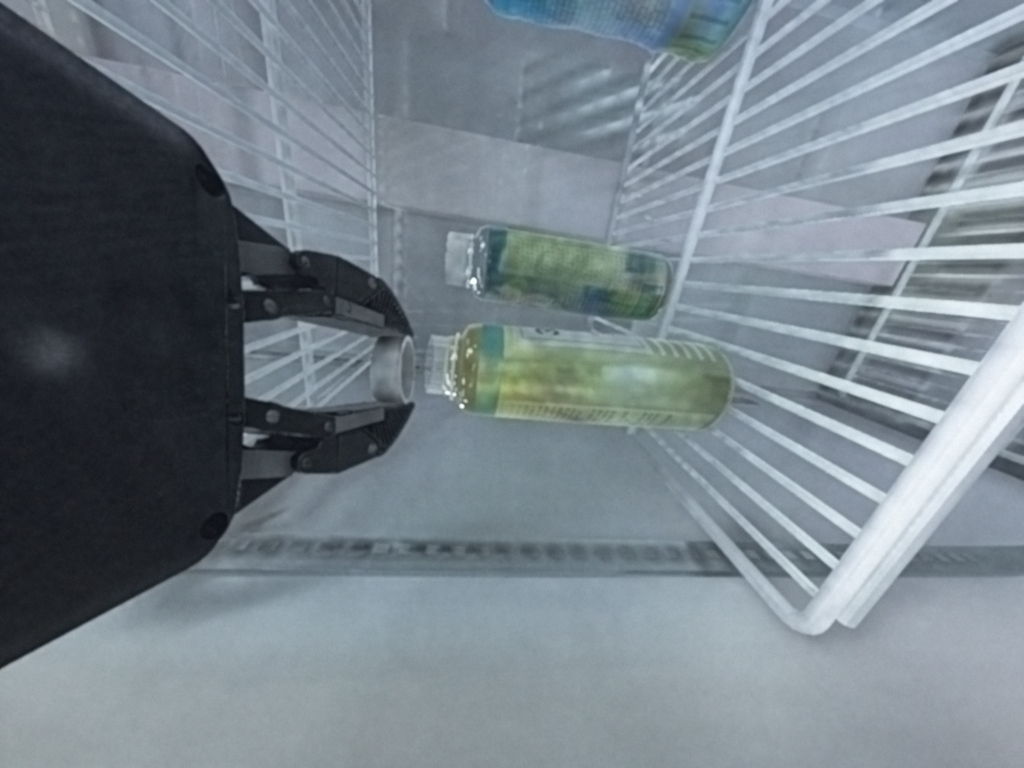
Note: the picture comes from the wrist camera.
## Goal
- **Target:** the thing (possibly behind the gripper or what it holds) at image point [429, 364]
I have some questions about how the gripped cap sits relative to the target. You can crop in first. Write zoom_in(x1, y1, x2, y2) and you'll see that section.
zoom_in(350, 320, 480, 450)
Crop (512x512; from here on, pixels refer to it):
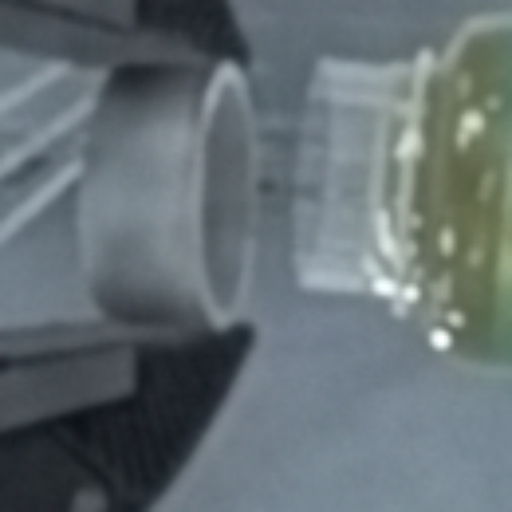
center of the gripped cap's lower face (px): (229, 197)
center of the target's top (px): (313, 173)
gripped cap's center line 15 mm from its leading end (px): (124, 193)
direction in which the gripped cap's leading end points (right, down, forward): [0.99, 0.03, 0.13]
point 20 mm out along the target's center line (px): (173, 159)
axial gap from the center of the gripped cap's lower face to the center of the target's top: 12.2 mm
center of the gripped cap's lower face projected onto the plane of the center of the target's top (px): (312, 204)
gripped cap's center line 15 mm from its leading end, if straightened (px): (124, 187)
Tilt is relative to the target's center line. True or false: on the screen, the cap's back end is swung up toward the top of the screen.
False
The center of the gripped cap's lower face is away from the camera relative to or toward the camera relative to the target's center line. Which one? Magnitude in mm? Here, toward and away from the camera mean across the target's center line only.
Unclear from this view: probably between 10.0 mm toward and 7.0 mm away. A closer look or another angle would help.
